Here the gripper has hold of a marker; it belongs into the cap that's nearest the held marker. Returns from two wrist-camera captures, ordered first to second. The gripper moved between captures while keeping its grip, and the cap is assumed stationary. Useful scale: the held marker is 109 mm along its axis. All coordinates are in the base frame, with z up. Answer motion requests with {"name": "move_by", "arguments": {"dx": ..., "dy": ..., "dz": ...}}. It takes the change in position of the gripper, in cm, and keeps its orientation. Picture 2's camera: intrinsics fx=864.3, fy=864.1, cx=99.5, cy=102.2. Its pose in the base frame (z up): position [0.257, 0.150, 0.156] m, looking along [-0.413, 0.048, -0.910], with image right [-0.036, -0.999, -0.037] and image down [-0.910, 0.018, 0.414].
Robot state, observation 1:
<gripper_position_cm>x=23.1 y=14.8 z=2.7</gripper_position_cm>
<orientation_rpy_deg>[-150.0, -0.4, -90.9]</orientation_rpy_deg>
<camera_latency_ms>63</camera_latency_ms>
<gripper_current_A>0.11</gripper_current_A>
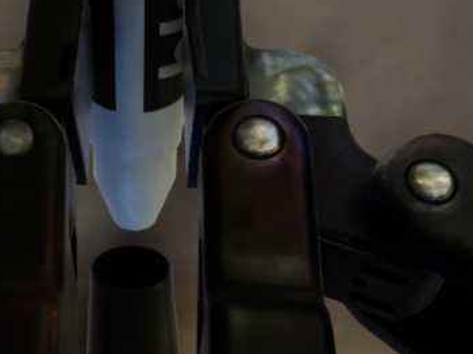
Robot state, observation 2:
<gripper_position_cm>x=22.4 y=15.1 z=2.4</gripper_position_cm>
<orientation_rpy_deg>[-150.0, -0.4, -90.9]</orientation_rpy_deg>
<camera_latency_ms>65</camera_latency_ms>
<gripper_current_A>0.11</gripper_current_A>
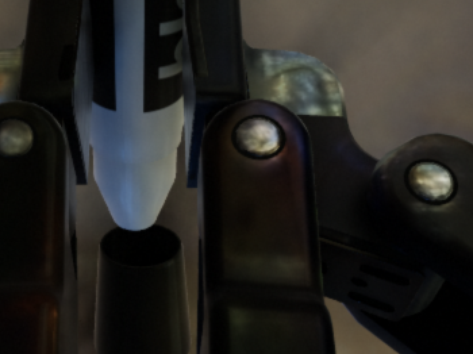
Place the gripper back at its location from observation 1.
{"name": "move_by", "arguments": {"dx": 0.7, "dy": -0.3, "dz": 0.3}}
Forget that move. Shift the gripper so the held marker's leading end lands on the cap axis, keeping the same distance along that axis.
{"name": "move_by", "arguments": {"dx": 0.0, "dy": -0.1, "dz": -0.3}}
